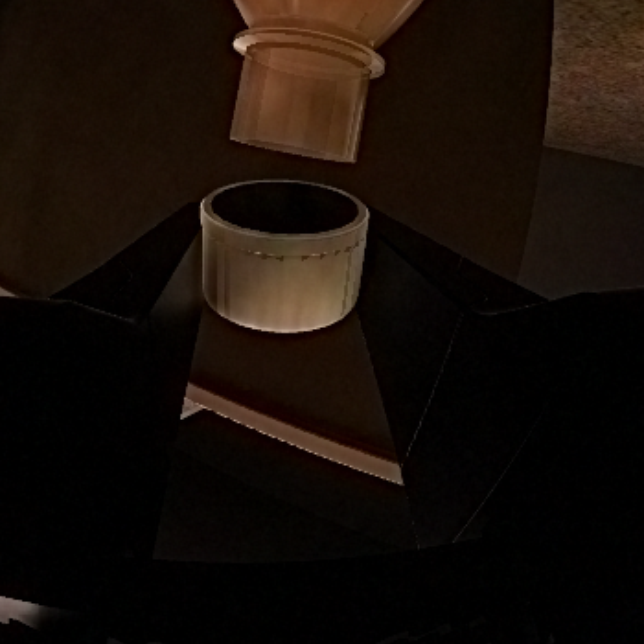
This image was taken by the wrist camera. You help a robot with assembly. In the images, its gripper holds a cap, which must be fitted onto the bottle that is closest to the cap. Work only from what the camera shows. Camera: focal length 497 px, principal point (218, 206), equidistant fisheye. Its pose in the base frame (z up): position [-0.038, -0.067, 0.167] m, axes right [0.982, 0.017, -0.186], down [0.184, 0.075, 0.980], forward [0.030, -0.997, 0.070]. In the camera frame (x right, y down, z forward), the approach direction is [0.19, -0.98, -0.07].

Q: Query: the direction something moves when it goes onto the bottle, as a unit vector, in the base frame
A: [0.00, 0.00, -1.00]
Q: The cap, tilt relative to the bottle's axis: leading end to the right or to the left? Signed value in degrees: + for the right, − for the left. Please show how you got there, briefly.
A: Leading end at (284, 204)
10 mm back along its center line: (282, 251)
If it were straight, that would be at (274, 255)
The difference has a component of 6.9 px to the right
At about 5.09 px/mm, that's 6.9 / 5.09 = 1.4 mm
Its back end leans asin(1.4 / 10) = 8° that way, so its leading end points to the left
=> -8
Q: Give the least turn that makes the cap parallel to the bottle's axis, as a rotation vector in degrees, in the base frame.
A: [-16, -11, 0]
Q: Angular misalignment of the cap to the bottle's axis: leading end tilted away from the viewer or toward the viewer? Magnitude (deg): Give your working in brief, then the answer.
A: If it were straight, the cap would be seen about 92° from end-on
It's seen about 110° from end-on
Its back end leans 110 - 92 = 18° away from the viewer, so its leading end points toward the viewer
=> Toward, 18°
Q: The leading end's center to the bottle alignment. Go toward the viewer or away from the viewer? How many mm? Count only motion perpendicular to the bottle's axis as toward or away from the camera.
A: Can't tell exactly from this view: probably between 4.0 mm toward and 18.0 mm away. I'd look again from closer, or from another side.
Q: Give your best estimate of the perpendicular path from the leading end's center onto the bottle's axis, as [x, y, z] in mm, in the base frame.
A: [-0.4, -0.7, 0.0]
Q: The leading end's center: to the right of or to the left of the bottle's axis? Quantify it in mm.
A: Right, 0.5 mm
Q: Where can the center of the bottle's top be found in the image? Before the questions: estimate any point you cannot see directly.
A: (292, 150)
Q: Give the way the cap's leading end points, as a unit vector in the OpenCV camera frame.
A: [0.00, -0.94, -0.35]
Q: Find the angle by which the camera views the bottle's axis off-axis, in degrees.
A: 86°
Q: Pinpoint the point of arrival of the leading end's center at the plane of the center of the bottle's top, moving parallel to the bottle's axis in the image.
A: (295, 150)
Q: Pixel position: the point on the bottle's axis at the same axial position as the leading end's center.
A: (282, 203)
